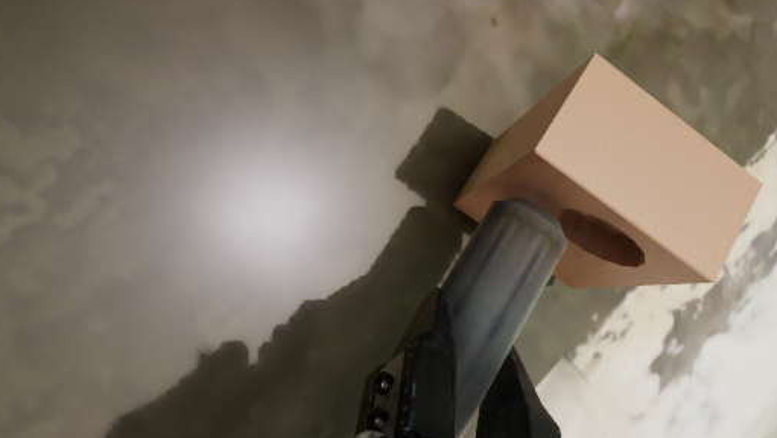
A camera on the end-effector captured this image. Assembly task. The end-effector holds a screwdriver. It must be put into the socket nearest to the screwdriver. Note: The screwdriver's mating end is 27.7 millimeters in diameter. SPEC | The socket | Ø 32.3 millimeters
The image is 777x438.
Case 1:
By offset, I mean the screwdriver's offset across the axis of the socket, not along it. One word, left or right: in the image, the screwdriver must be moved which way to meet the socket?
right
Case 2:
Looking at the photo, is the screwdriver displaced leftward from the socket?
Yes
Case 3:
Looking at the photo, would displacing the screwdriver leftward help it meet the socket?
No
